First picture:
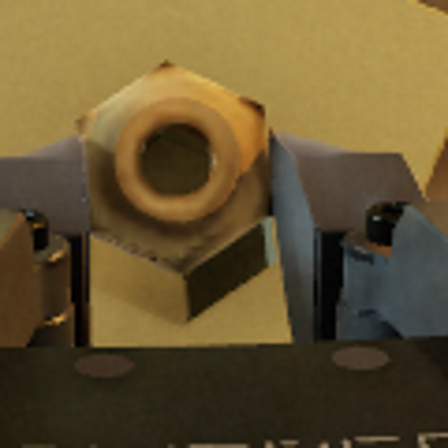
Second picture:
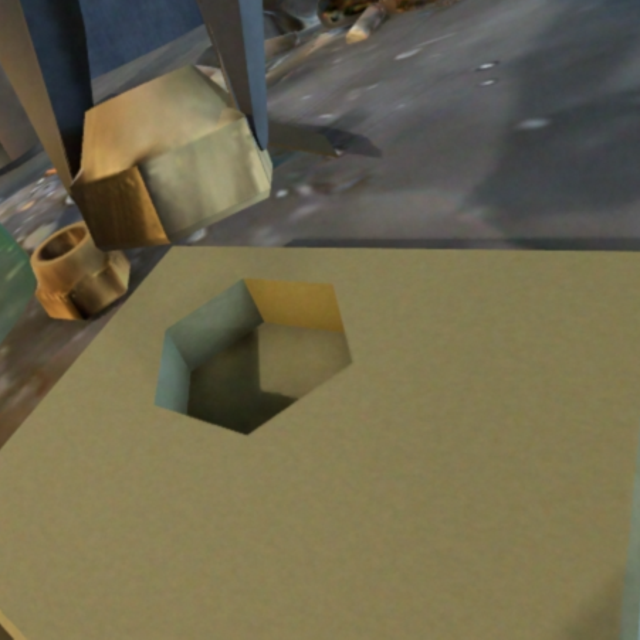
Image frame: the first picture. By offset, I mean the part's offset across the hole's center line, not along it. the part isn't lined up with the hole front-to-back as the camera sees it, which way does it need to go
back, away from the camera

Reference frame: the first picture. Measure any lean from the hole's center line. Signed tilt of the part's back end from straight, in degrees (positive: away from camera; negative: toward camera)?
-14.3°

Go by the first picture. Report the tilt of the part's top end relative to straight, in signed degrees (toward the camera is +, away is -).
+14.3°

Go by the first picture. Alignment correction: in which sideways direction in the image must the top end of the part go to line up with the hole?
Left

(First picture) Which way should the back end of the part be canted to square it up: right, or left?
It should be canted left.
